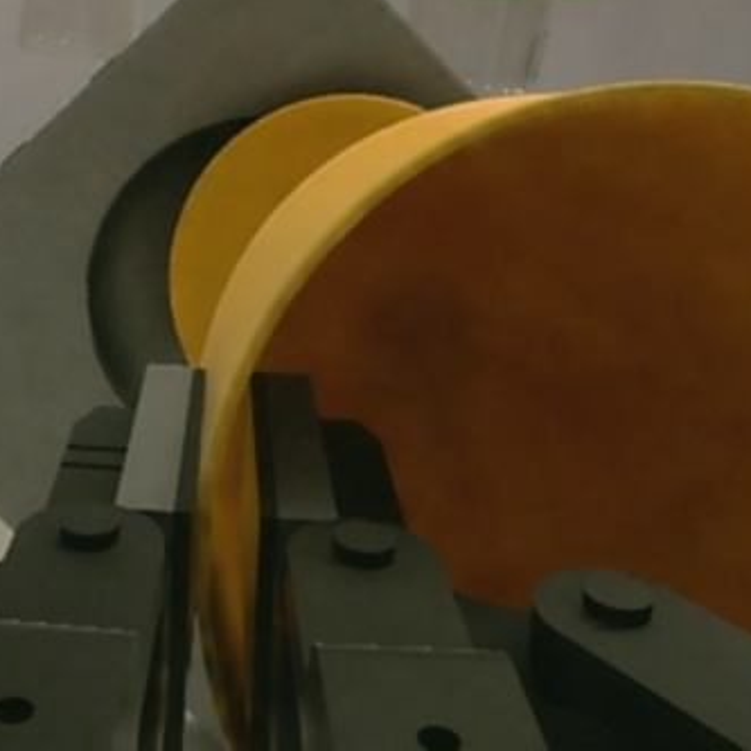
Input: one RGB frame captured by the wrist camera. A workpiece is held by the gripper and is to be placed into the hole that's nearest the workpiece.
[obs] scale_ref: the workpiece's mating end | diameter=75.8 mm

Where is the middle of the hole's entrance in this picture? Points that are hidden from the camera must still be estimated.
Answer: x=263, y=294
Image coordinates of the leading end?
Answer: x=351, y=276
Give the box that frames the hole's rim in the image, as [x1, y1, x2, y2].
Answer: [85, 116, 440, 470]
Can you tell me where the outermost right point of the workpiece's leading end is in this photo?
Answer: x=531, y=275
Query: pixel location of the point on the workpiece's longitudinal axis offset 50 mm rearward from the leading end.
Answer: x=401, y=319
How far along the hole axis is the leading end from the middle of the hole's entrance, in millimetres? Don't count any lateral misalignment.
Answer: Can't tell exactly from nearly end-on: about 0 to 23 mm. A side view would help.
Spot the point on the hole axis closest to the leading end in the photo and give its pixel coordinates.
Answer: x=268, y=302
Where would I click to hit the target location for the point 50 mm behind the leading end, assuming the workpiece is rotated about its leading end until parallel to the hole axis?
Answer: x=402, y=336
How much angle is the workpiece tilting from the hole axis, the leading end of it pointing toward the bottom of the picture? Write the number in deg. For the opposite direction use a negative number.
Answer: 3
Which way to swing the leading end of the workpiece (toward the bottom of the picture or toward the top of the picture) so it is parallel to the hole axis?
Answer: Up
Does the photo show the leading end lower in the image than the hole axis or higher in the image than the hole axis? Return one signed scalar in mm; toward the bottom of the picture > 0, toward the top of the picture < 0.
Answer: -5.3
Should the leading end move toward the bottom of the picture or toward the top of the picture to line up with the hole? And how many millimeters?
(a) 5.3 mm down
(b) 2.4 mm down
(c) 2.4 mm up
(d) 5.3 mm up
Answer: a
